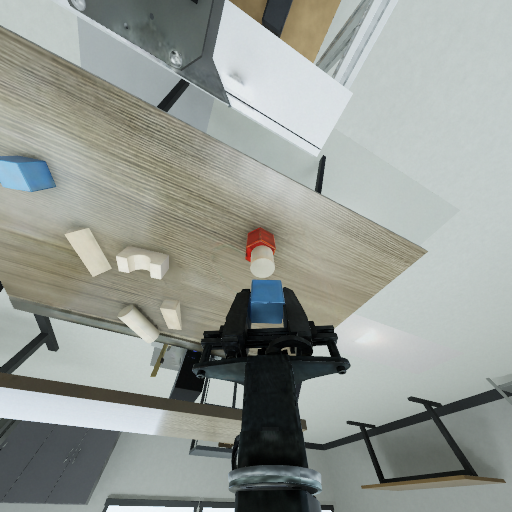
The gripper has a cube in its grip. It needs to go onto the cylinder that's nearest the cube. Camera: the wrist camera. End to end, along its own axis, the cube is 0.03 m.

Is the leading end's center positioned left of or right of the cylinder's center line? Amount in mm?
right, 2.4 mm
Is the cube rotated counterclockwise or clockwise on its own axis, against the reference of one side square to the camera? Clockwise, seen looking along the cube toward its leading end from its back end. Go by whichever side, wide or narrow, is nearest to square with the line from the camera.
clockwise
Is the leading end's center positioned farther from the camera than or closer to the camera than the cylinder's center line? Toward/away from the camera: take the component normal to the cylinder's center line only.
farther
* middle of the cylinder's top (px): [262, 268]
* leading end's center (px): [265, 289]
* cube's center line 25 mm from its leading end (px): [266, 309]
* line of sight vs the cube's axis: 44 degrees
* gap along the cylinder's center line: 30.5 mm
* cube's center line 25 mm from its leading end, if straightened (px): [266, 309]
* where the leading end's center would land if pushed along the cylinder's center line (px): [264, 271]
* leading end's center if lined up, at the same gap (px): [263, 287]
